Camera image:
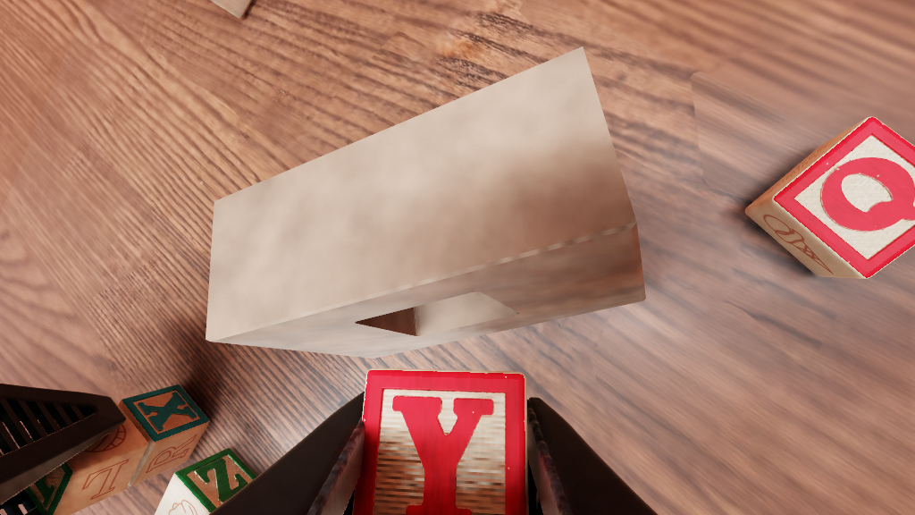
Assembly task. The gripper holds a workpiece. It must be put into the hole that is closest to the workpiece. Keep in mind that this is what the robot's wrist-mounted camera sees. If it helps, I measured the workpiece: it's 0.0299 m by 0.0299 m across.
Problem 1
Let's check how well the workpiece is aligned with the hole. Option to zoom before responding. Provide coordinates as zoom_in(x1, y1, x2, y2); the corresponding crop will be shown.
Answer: zoom_in(200, 145, 570, 515)
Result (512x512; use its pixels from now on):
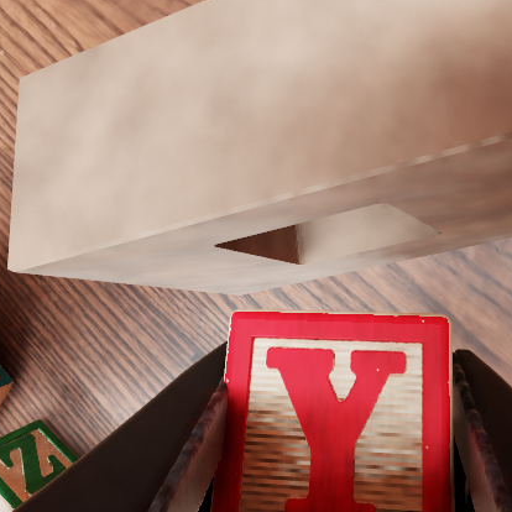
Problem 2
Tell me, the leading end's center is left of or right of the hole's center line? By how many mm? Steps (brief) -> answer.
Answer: Leading end at (352, 318), hole at (335, 239)
Gap along the axis ≈ 14.5 mm
Pushed straight in, it lands at (340, 227)
Its miss has a component of 5.8 px right
Scale that way ≈ 5.9 px/mm
Offset = 5.8 / 5.9 = 1.0 mm
Final answer: Right, 1.0 mm
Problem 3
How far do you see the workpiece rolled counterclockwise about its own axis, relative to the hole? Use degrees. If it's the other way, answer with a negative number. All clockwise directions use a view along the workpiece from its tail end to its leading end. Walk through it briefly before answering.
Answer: Across its leading end, its midline runs from (258, 315) to (449, 321)
Matched to the hole, that would run from (269, 318) to (445, 319)
So it's rolled about 17° clockwise
Final answer: -17
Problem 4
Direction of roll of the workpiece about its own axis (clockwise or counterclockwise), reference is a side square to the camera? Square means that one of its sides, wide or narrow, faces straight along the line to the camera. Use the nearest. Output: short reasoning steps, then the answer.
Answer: Across its leading end, its midline runs from (258, 315) to (449, 321)
Square to the camera, that would run from (256, 314) to (448, 322)
So it's rolled about 8° counterclockwise
Final answer: Counterclockwise
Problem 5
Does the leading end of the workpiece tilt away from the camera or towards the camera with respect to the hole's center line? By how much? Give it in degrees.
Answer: Towards, 1°
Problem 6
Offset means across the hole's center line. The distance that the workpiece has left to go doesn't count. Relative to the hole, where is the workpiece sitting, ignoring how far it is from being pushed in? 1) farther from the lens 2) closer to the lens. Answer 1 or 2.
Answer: 2
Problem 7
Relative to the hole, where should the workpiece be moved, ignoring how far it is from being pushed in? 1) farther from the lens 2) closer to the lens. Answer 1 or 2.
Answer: 1
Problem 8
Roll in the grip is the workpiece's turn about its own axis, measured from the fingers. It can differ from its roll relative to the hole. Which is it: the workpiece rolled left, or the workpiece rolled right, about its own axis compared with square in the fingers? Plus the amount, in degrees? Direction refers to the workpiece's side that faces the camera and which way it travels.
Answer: Left, 6°
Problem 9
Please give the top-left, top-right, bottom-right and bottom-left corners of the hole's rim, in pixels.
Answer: (210, 245), (384, 201), (443, 233), (301, 265)
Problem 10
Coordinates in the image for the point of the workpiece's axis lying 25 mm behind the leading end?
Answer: (345, 501)
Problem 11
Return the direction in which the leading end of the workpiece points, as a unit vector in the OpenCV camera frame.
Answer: [0.04, -0.94, 0.33]
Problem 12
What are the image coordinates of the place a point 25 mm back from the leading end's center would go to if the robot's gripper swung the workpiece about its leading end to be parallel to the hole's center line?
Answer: (375, 500)
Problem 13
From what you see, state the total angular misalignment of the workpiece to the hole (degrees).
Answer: 10°
